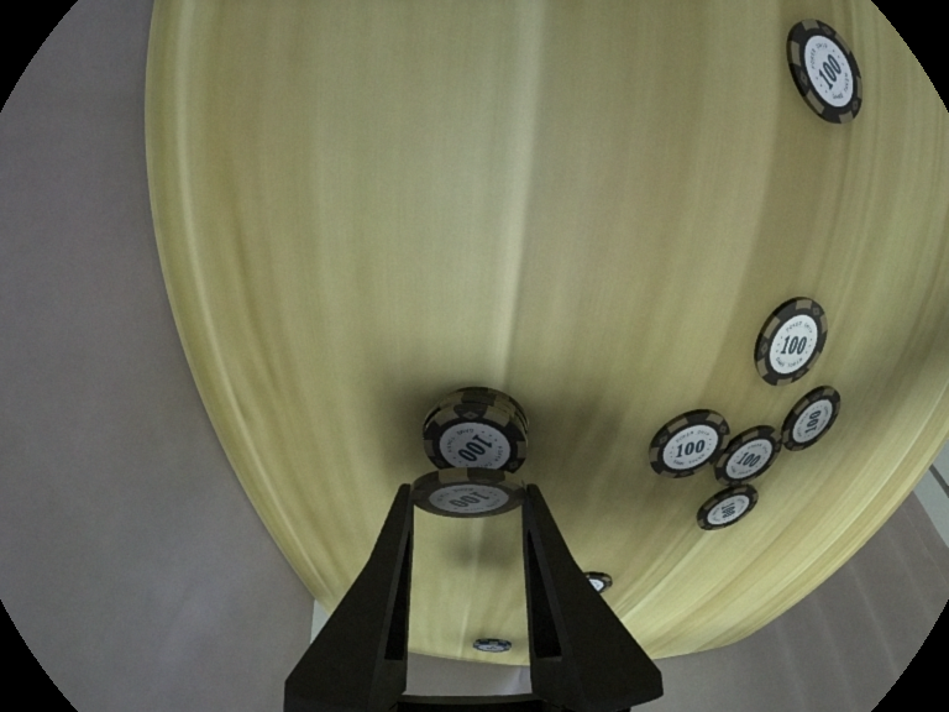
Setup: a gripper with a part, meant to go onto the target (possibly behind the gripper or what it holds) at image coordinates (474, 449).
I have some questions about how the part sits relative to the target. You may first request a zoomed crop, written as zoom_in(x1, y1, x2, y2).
zoom_in(380, 380, 580, 580)
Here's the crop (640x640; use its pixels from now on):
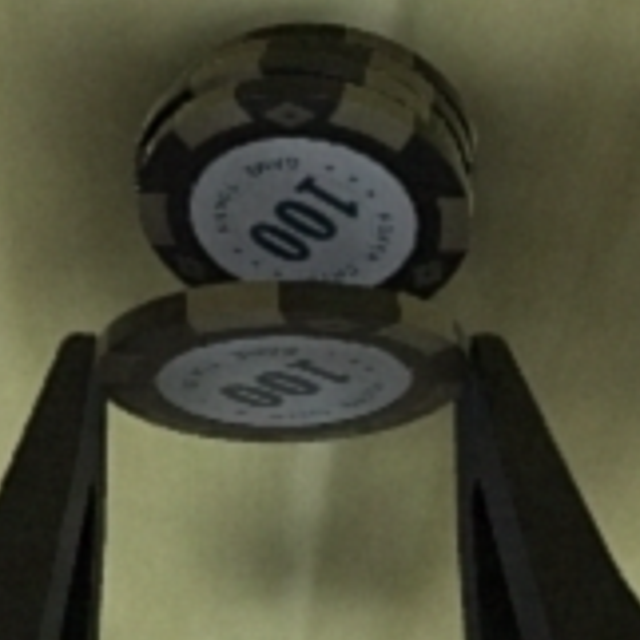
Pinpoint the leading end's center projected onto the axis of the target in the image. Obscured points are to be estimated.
(281, 349)
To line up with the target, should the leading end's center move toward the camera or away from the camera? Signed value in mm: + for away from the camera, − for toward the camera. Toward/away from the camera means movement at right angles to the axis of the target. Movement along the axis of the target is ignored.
-1.7
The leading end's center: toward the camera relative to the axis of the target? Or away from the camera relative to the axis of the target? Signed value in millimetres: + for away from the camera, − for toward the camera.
1.7
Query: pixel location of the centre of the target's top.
(302, 224)
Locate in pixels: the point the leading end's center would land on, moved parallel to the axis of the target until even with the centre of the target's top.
(302, 234)
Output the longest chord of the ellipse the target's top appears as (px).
338 px
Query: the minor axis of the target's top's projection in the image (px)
232 px
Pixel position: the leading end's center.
(282, 358)
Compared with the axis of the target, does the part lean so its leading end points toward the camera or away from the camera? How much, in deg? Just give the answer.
Toward, 15°
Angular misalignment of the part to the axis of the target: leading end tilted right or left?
Left
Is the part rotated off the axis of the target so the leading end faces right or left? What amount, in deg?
Left, 9°
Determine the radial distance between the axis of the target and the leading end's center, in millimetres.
1.7 mm
